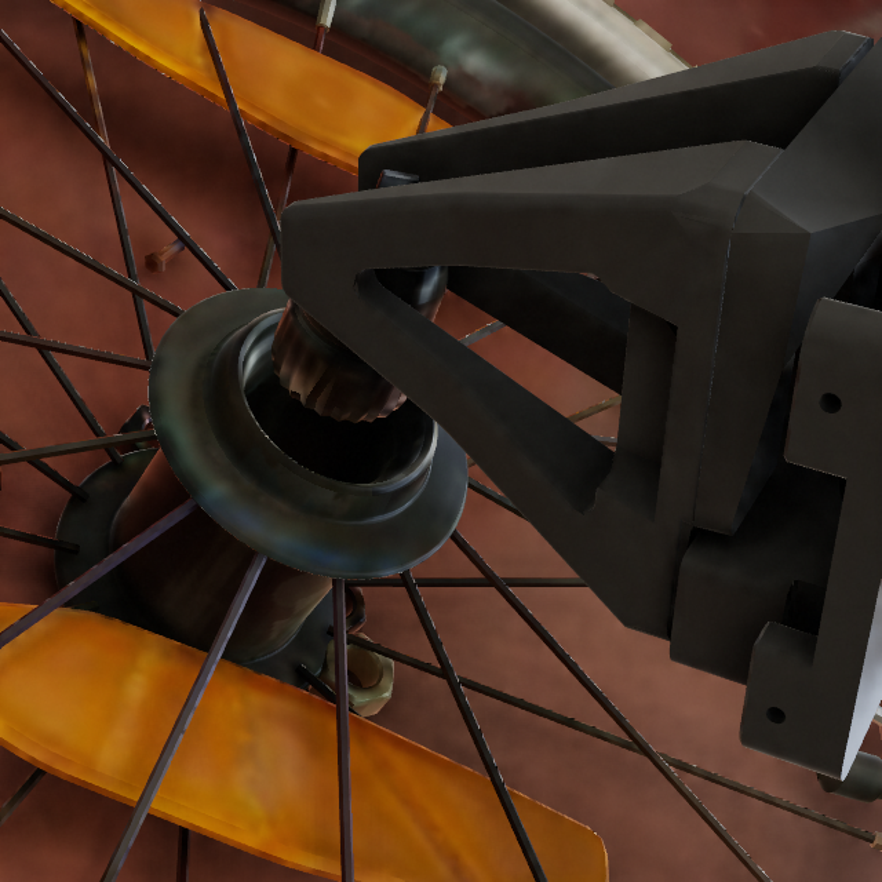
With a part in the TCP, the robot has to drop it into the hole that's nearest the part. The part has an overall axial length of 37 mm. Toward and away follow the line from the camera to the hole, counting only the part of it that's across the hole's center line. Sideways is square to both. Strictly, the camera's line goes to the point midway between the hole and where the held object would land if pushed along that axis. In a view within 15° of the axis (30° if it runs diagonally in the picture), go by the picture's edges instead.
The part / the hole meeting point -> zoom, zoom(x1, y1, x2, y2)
zoom(20, 170, 470, 620)
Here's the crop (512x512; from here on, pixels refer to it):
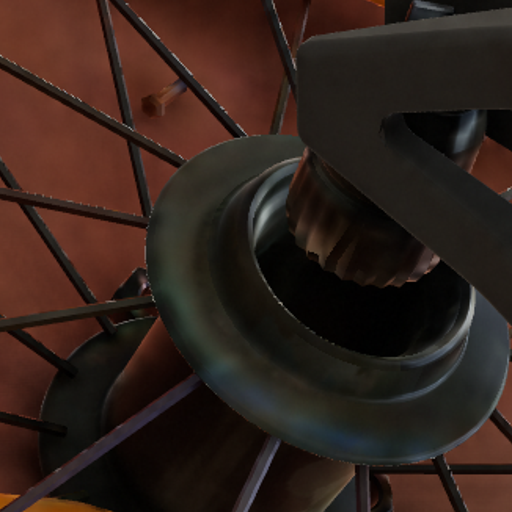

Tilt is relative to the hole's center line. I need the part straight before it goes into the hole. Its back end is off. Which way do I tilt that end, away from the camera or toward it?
Toward the camera.

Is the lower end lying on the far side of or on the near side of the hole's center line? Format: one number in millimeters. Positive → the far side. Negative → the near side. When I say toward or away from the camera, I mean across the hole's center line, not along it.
-3

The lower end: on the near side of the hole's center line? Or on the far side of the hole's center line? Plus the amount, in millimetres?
3 mm to the near side

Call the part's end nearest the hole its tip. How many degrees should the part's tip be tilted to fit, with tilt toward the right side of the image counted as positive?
-11°

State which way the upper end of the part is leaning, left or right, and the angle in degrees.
Left, 11 degrees

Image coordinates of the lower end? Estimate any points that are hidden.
(360, 236)

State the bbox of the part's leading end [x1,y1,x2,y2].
[283, 181, 436, 293]

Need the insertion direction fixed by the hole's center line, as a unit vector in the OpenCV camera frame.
[-0.46, 0.55, 0.69]

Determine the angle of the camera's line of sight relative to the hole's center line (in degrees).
45

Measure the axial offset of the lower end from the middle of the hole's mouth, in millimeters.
6

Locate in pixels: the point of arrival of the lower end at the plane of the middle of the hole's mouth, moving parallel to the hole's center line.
(342, 260)
